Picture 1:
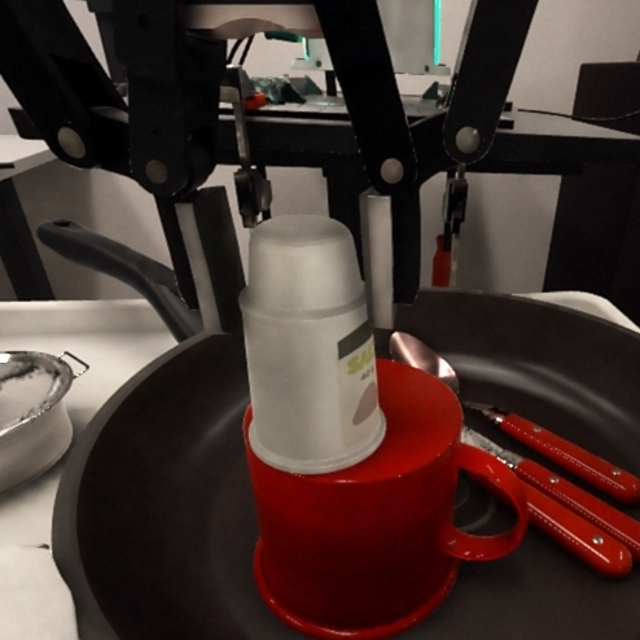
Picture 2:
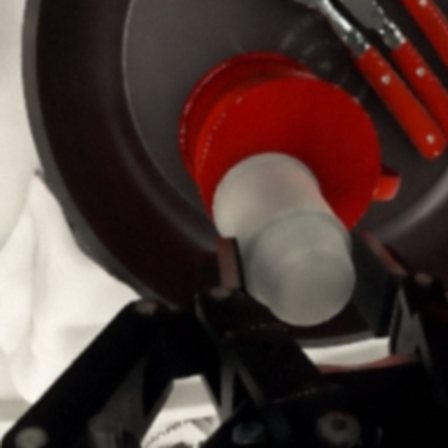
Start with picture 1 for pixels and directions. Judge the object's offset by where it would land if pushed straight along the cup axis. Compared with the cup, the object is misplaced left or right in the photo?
Left
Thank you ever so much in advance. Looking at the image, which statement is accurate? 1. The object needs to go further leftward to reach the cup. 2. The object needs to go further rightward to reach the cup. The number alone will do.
2
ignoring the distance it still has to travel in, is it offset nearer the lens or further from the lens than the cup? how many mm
nearer the lens, 11.9 mm
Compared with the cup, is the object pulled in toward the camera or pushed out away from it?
Pulled in
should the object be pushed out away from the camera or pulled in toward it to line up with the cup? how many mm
pushed out away from the camera, 11.9 mm
